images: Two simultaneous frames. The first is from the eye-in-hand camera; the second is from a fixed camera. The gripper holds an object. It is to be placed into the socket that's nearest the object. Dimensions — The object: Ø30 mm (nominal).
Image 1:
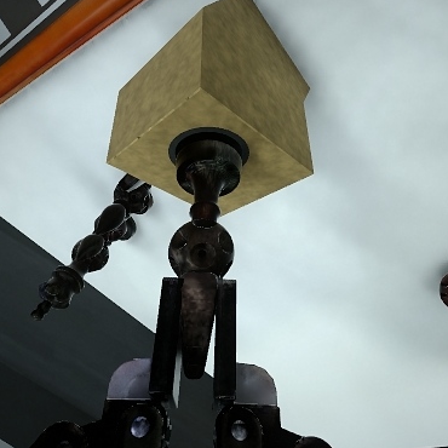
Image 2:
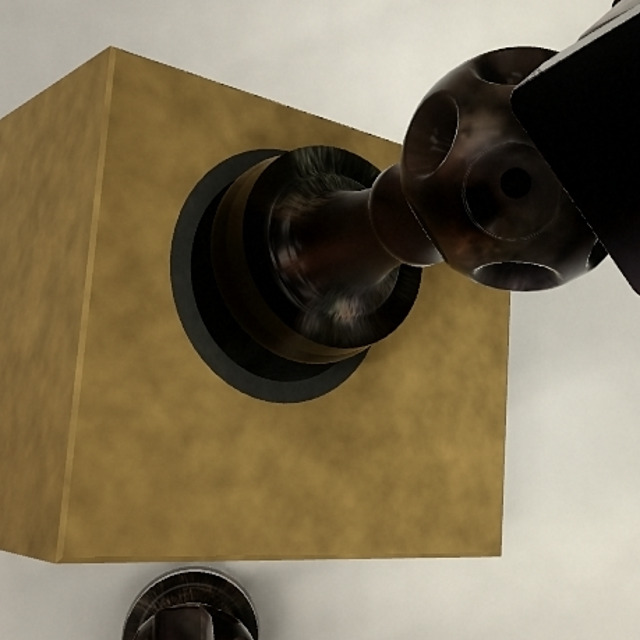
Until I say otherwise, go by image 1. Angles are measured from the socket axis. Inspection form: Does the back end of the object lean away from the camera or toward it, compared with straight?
The back end leans 8° toward the camera.

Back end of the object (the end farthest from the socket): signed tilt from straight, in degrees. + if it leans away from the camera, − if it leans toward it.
-8°

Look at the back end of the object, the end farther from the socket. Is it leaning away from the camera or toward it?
Toward it

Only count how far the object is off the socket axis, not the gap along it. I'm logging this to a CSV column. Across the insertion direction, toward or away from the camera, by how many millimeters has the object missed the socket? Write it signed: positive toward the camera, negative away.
1.5

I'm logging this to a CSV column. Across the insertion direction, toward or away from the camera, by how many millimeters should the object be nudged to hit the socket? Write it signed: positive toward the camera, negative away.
-1.5
